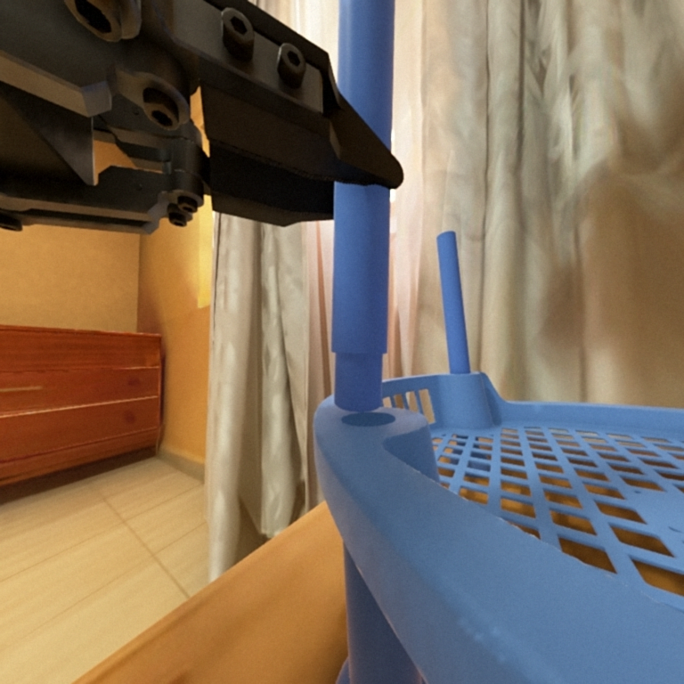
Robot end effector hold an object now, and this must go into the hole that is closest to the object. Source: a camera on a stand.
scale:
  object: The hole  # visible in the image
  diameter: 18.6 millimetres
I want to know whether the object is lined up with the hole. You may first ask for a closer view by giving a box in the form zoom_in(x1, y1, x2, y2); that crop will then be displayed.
zoom_in(190, 250, 410, 470)
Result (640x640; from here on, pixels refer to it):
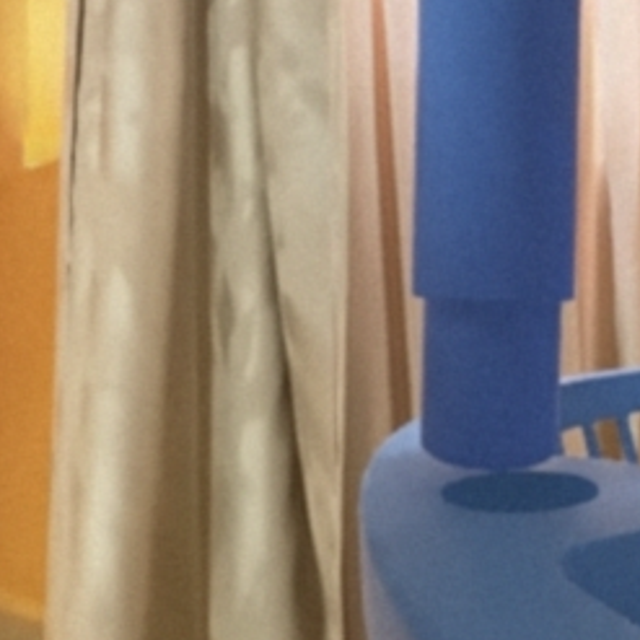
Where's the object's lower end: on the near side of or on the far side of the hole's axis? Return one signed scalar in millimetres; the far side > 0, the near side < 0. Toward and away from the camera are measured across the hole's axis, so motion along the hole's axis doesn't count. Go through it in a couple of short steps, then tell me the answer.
Leading end at (488, 450), hole at (518, 489)
Gap along the axis ≈ 3.4 mm
Pushed straight in, it lands at (490, 477)
Its miss has a component of 12.7 px to the far side
Scale that way ≈ 2.0 px/mm
Offset = 12.7 / 2.0 = 6.4 mm
Final answer: 6.4
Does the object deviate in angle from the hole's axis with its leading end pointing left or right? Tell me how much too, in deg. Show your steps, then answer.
Leading end at (488, 450)
50 mm back along its center line: (497, 67)
If it were straight, that would be at (466, 80)
The difference has a component of 31.5 px right
At about 7.49 px/mm, that's 31.5 / 7.49 = 4.2 mm
Its back end leans asin(4.2 / 50) = 5° that way, so its leading end points left
Final answer: 5 degrees left
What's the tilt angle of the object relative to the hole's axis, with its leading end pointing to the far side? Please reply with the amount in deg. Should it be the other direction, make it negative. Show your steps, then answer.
Leading end at (488, 450)
50 mm back along its center line: (497, 67)
If it were straight, that would be at (466, 80)
The difference has a component of 13.3 px to the near side
At about 2.91 px/mm, that's 13.3 / 2.91 = 4.6 mm
Its back end leans asin(4.6 / 50) = 5° that way, so its leading end points to the far side
Final answer: 5
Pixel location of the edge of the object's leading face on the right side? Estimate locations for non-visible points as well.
(558, 453)
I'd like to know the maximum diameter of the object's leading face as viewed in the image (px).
139
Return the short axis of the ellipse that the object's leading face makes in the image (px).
40
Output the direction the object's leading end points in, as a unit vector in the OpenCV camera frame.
[-0.02, 1.00, 0.00]
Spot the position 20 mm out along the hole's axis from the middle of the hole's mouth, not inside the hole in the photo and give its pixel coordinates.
(508, 321)
